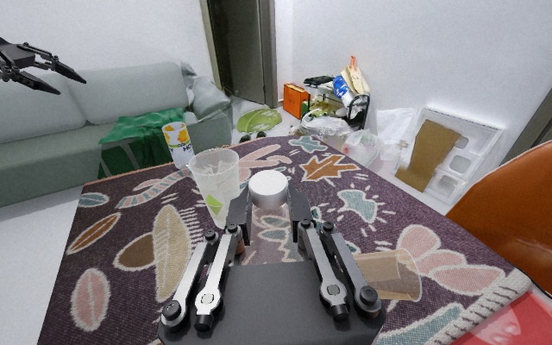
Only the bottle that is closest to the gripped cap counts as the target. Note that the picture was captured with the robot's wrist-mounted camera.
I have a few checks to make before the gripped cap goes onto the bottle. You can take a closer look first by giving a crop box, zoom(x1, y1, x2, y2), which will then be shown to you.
zoom(230, 150, 330, 250)
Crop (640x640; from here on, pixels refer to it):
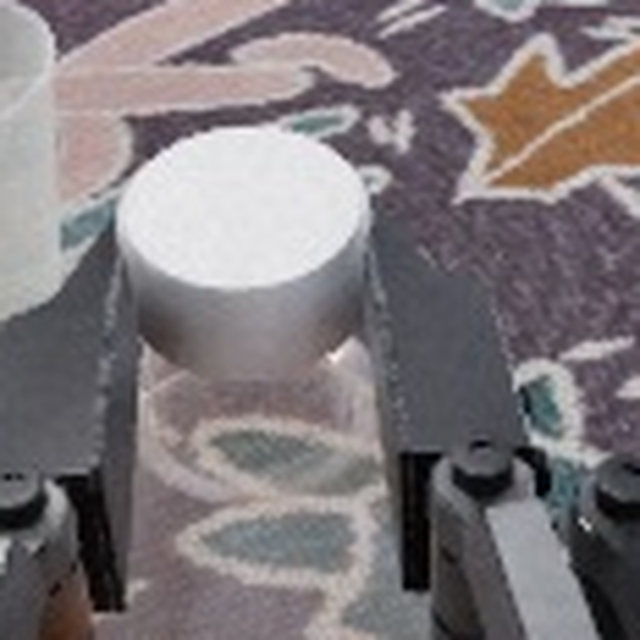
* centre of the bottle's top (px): (253, 389)
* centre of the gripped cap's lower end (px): (249, 287)
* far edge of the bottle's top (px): (247, 301)
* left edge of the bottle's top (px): (123, 399)
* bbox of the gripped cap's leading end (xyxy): [128, 205, 370, 380]
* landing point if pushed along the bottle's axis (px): (256, 390)
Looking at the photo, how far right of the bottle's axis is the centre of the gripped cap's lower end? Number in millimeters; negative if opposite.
0.4
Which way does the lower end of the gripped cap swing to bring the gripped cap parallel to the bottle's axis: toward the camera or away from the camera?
toward
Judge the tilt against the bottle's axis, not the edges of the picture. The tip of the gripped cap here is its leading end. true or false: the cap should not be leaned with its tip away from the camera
true
